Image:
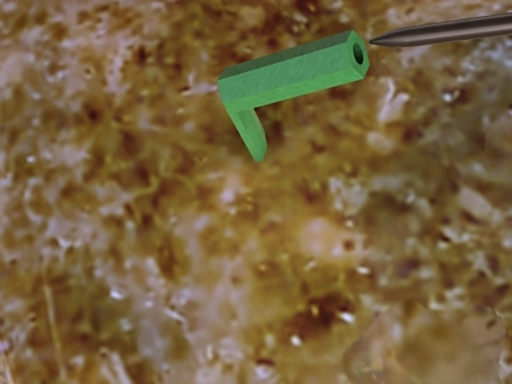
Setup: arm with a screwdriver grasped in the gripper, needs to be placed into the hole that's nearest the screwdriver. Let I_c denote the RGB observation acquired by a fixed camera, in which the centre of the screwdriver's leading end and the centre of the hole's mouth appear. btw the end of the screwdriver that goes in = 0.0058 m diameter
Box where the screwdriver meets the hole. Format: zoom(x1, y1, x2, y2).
zoom(330, 0, 460, 130)
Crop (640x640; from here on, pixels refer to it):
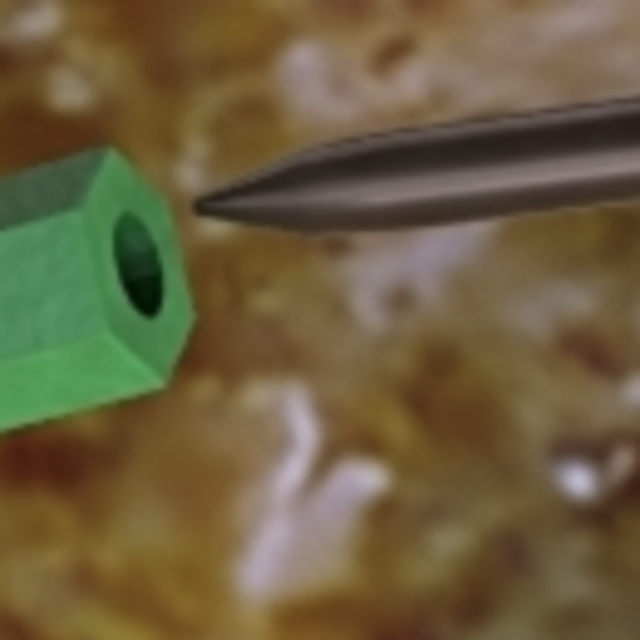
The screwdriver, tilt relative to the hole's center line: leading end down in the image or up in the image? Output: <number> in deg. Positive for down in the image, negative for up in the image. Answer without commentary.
-8
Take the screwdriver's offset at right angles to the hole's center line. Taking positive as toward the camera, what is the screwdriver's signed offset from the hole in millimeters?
-1.9 mm
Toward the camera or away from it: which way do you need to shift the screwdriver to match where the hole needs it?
Toward
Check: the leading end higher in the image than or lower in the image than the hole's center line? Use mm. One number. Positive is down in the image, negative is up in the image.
-2.3
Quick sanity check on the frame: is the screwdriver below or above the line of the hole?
Above
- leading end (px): x=196, y=207
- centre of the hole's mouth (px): x=139, y=265
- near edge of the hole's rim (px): x=116, y=272
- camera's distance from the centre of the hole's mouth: 24.5 cm
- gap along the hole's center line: 3.6 mm
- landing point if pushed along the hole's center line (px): x=141, y=223
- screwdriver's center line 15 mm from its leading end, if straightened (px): x=433, y=138
